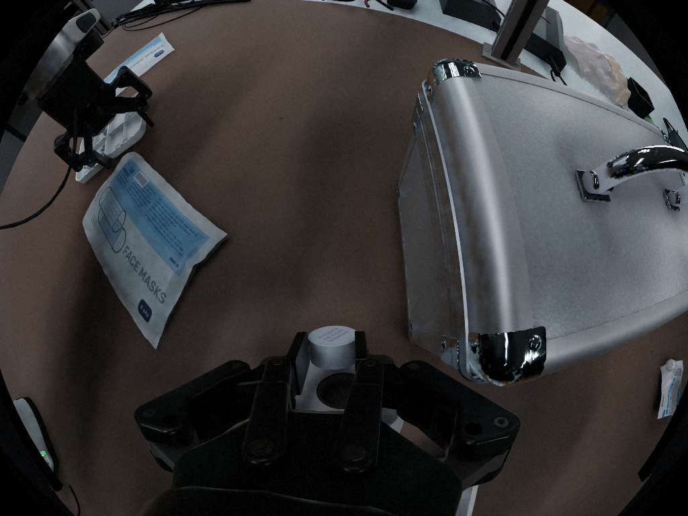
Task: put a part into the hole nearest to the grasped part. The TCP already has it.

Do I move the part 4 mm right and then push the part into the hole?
Not yet. Tilt the part's tail end 9.4° towards the camera, pivoting on its leading end. Then make that move, and guide it straight in.
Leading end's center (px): [334, 357]
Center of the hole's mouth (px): [343, 389]
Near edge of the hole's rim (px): [344, 407]
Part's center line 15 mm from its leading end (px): [333, 335]
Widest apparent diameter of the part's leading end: 48 px
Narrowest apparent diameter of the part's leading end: 23 px
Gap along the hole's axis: 29 mm
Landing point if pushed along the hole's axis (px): [336, 390]
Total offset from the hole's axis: 4 mm
